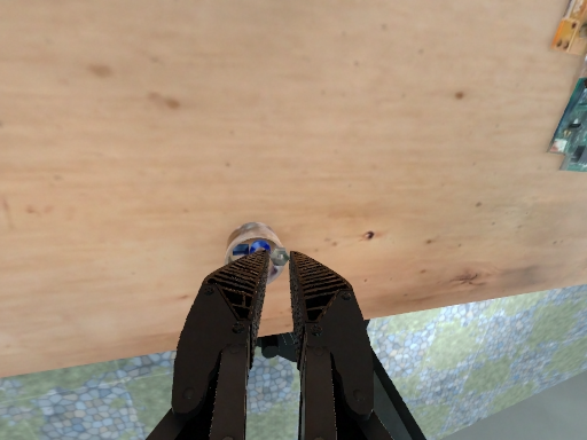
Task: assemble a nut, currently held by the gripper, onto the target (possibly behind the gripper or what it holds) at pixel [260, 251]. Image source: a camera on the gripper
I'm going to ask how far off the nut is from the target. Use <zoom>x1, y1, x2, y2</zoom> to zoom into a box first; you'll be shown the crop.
<zoom>220, 170, 340, 290</zoom>
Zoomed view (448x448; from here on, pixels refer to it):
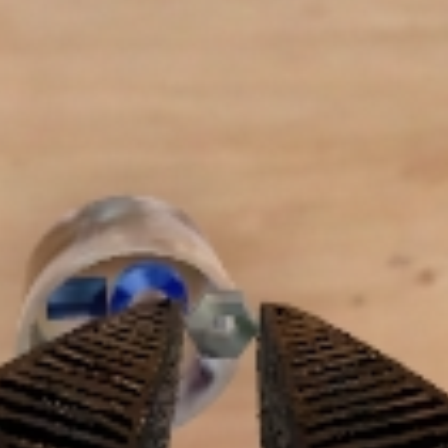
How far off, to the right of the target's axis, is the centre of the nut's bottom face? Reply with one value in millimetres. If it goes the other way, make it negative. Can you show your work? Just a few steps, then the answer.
Leading end at [221, 317], target at [149, 305]
Gap along the axis ≈ 20.4 mm
Pushed straight on, it lands at [206, 267]
Its miss has a component of 64.1 px to the right
Scale that way ≈ 4.96 px/mm
Offset = 64.1 / 4.96 = 12.9 mm
=> +12.9
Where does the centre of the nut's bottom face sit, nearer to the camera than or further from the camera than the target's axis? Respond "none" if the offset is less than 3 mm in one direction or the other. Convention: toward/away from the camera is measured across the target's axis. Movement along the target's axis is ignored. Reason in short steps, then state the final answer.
Leading end at [221, 317], target at [149, 305]
Gap along the axis ≈ 20.4 mm
Pushed straight on, it lands at [206, 267]
Its miss has a component of 23.5 px nearer to the camera
Scale that way ≈ 4.34 px/mm
Offset = 23.5 / 4.34 = 5.4 mm
=> nearer
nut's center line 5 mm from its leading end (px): [221, 330]
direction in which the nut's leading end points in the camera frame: [-0.04, -0.31, 0.95]
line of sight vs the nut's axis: 27°
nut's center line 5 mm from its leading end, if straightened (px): [226, 331]
